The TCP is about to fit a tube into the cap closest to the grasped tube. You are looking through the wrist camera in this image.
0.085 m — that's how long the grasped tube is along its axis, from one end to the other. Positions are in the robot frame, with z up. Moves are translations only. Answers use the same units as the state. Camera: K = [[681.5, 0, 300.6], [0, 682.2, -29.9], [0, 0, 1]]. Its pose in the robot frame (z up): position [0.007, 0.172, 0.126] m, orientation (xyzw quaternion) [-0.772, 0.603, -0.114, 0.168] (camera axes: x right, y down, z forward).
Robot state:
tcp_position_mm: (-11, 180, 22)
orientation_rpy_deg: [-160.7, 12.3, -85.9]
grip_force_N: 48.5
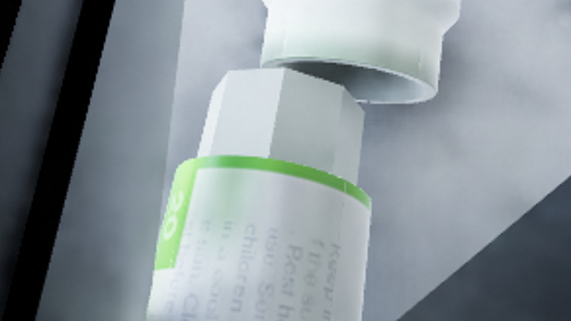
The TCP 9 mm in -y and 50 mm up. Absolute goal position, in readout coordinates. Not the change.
(-11, 171, 72)
